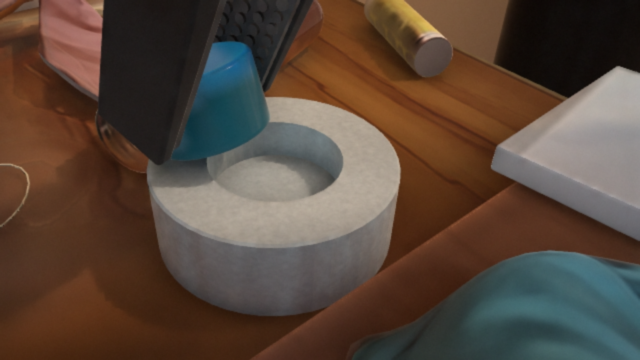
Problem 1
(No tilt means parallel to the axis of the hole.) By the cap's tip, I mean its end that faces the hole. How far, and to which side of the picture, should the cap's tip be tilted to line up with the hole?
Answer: 14.2° to the left

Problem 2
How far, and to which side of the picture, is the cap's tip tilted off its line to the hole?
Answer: 14.2° to the right

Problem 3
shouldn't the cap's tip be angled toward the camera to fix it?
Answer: no

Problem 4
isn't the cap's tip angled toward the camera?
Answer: yes

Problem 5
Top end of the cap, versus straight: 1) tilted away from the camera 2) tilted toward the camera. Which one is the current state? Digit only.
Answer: 1

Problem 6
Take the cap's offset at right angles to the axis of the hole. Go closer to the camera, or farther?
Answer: Closer.

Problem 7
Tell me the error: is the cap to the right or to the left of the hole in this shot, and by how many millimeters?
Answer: To the left, 16.5 millimeters
